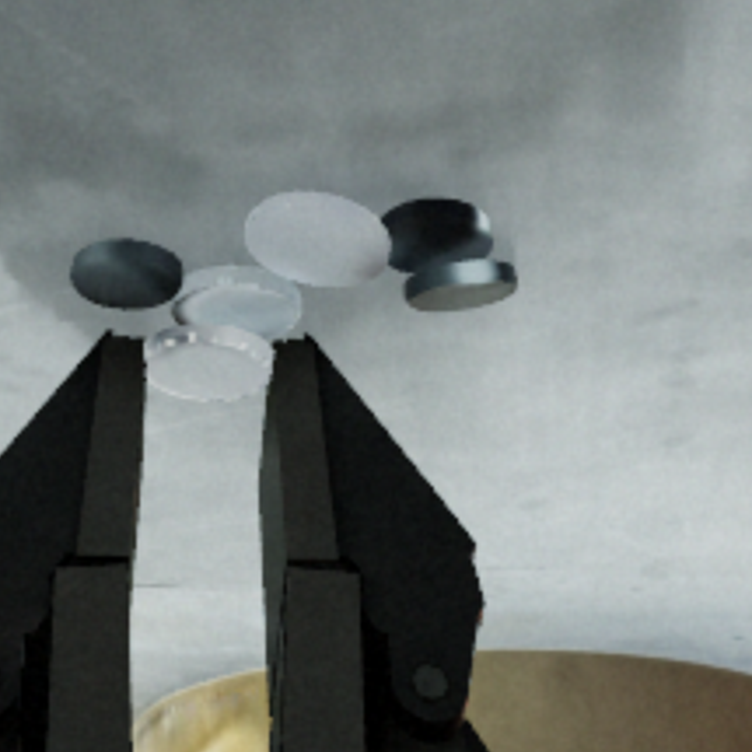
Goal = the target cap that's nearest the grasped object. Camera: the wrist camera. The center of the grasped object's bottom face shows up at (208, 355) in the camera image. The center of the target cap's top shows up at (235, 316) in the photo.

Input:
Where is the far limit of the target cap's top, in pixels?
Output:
(233, 346)
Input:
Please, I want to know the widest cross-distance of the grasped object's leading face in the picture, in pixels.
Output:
135
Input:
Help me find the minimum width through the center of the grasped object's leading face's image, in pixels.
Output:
62
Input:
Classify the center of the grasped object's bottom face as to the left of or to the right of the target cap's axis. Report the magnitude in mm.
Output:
3.6 mm left
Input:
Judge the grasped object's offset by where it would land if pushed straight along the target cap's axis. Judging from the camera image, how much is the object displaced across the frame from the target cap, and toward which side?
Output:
3.6 mm toward the left
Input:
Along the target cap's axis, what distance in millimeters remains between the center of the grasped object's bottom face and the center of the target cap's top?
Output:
5.3 mm
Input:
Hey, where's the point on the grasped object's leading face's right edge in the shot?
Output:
(275, 359)
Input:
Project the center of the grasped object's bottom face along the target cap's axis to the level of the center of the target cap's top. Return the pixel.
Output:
(210, 321)
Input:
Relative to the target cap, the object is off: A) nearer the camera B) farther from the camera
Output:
B
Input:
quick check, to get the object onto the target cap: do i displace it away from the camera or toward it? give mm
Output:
toward the camera, 1.8 mm
